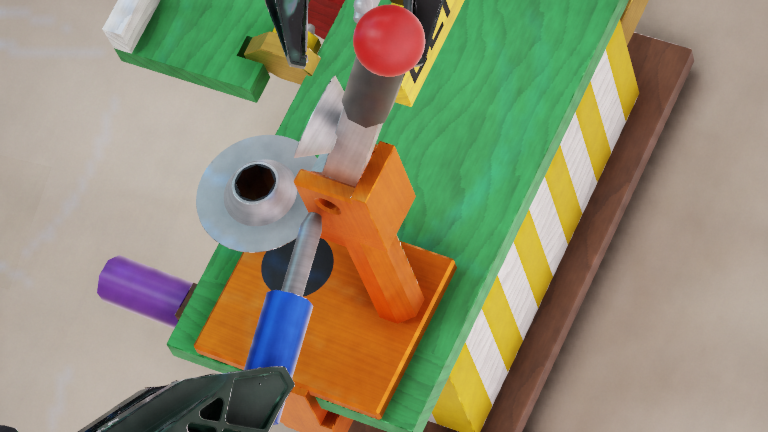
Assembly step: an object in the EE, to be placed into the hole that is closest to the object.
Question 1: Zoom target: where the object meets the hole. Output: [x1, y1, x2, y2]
[220, 180, 400, 360]
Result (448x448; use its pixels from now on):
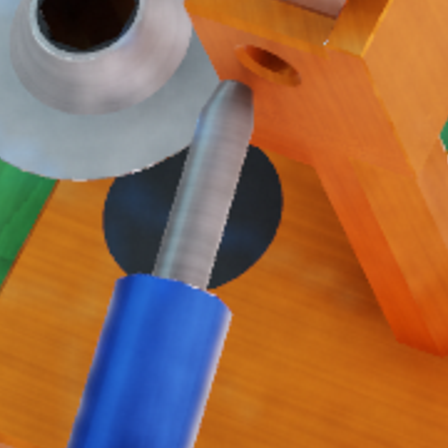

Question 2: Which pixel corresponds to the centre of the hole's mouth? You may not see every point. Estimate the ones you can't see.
(267, 64)

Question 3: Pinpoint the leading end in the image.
(237, 84)

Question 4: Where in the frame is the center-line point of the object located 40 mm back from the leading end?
(134, 430)

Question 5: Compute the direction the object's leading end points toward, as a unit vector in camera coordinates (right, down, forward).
[0.27, -0.92, 0.27]

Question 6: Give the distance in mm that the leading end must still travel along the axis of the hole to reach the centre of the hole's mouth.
1 mm

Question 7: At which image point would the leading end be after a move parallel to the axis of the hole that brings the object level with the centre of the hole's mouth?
(240, 77)

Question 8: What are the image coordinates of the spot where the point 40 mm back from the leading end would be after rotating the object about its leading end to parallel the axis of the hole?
(77, 401)

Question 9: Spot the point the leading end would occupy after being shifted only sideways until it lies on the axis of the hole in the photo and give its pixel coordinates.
(264, 71)

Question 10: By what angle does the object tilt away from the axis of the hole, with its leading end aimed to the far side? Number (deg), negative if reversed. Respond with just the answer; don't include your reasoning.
-3

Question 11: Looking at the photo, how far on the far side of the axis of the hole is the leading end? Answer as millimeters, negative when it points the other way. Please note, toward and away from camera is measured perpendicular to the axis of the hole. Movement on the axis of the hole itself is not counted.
8

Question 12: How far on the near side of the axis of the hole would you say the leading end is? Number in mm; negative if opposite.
-8
